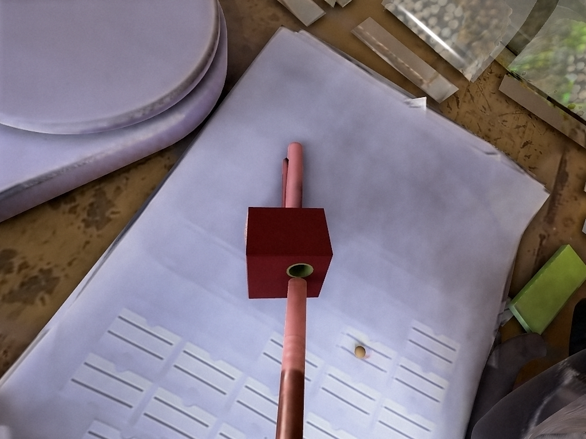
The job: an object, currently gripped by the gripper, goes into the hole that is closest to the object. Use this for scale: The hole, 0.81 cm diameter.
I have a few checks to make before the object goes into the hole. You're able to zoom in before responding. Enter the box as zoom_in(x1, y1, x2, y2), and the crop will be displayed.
zoom_in(240, 250, 350, 360)
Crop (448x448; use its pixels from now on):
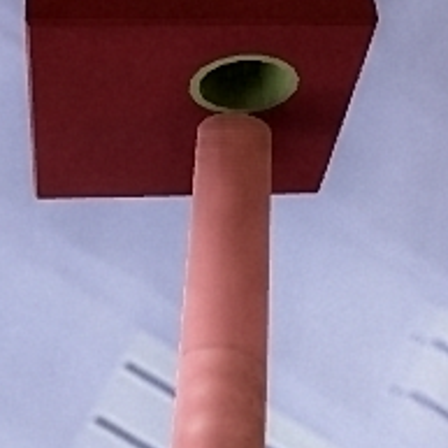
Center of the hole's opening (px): (243, 85)
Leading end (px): (235, 123)
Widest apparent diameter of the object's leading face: 73 px
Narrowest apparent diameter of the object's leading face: 40 px
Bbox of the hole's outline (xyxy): [199, 60, 288, 108]
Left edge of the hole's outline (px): (198, 89)
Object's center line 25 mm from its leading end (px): (219, 407)
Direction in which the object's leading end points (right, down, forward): [0.06, -0.71, 0.71]
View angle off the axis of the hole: 59°
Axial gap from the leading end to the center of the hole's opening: 1.3 mm
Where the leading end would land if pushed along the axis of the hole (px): (233, 110)
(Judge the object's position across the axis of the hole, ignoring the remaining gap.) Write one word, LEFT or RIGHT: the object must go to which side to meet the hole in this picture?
RIGHT
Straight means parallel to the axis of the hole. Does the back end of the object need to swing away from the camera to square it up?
Yes
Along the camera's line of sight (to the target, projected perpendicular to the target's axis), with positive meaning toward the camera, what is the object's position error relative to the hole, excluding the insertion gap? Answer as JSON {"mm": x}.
{"mm": -4.3}
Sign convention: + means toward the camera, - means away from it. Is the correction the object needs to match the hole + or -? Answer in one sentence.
The correction is +.
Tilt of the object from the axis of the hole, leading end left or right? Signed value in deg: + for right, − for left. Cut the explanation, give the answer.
+7
